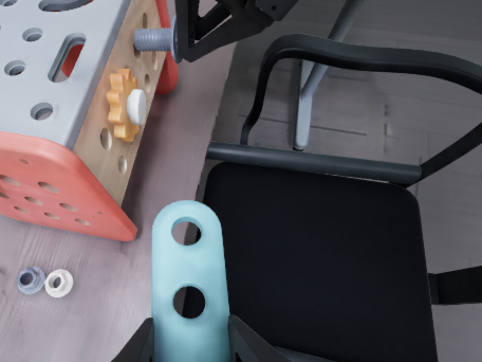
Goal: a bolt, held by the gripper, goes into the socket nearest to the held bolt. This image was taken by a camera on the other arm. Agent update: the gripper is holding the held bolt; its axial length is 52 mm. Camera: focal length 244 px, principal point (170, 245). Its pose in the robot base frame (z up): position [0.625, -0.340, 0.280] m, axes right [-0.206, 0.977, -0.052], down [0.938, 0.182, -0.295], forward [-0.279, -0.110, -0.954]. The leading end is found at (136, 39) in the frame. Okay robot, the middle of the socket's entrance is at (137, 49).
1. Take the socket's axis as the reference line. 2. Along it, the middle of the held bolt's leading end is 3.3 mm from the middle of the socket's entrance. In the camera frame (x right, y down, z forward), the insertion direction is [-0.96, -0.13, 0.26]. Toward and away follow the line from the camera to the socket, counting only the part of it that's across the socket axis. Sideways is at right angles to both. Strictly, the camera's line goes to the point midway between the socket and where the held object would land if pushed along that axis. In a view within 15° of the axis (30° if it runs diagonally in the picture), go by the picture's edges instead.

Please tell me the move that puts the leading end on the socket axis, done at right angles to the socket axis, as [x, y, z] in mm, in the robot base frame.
[-1.8, 1.5, -9.5]
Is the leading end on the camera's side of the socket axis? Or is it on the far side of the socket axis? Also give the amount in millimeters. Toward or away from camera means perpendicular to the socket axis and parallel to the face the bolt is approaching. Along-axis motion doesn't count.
Can't tell exactly from this view: probably between 10 mm to the camera's side and 1 mm to the far side. A closer look or another angle would help.
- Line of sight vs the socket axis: 67.4 deg
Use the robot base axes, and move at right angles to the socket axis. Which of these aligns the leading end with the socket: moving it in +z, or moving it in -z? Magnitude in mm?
-z, 9 mm
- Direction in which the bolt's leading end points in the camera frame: [-0.94, -0.21, 0.28]
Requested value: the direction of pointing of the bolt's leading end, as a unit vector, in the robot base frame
[-0.08, -0.98, -0.15]
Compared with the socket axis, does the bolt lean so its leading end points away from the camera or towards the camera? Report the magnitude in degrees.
Away, 3.9 deg
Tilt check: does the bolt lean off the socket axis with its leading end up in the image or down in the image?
Up
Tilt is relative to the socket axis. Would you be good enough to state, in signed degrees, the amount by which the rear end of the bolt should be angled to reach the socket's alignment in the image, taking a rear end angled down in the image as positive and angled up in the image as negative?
-2.9°
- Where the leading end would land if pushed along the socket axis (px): (133, 40)
